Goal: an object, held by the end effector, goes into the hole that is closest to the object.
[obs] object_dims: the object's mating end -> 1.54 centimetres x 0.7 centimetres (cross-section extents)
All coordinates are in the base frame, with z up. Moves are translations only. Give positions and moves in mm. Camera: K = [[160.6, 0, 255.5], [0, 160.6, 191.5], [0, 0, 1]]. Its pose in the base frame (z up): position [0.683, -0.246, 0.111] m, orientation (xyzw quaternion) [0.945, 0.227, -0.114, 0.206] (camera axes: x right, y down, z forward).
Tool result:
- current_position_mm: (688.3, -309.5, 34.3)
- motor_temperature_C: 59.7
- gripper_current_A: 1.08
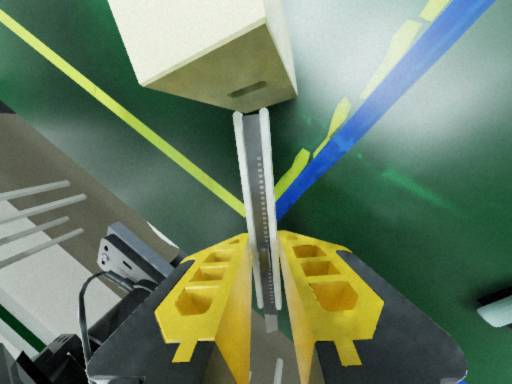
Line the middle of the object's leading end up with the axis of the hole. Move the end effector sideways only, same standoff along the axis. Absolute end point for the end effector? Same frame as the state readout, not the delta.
(689.8, -308.3, 38.9)
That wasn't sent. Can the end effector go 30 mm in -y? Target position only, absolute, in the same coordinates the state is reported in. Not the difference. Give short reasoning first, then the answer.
Now at (688.3, -309.5, 34.3)
Move by (0.0, -30.0, 0.0)
x: 688.3 + 0.0 = 688.3
y: -309.5 - 30.0 = -339.5
z: 34.3 + 0.0 = 34.3
=> (688.3, -339.5, 34.3)
